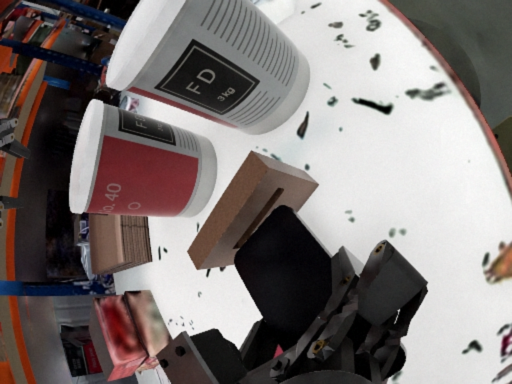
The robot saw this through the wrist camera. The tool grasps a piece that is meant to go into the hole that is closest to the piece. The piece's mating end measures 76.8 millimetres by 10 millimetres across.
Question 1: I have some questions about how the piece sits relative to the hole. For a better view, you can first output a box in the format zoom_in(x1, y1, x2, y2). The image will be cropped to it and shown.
zoom_in(150, 130, 380, 360)
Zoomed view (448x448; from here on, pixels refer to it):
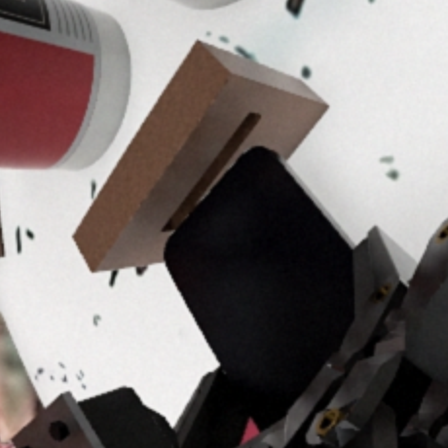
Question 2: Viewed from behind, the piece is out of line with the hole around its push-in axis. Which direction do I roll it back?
Counterclockwise
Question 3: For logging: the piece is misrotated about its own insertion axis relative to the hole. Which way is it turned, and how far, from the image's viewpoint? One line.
clockwise 5 degrees
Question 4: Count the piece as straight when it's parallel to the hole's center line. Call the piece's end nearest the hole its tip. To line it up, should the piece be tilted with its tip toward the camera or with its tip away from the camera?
Tilt it 7° with its tip toward the camera.
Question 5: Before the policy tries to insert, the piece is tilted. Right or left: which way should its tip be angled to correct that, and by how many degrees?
Left, 4 degrees
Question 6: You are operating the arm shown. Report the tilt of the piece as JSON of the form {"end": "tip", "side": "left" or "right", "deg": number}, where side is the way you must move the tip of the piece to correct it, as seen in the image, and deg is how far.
{"end": "tip", "side": "left", "deg": 4}
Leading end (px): [209, 197]
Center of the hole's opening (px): [209, 176]
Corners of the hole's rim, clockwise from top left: [249, 111], [263, 114], [174, 230], [159, 232]
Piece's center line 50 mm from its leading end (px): [265, 282]
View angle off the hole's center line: 62 degrees
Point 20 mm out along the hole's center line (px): [233, 207]
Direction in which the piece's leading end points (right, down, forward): [-0.45, -0.61, 0.65]
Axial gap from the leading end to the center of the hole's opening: 8.9 mm
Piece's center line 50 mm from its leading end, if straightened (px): [275, 280]
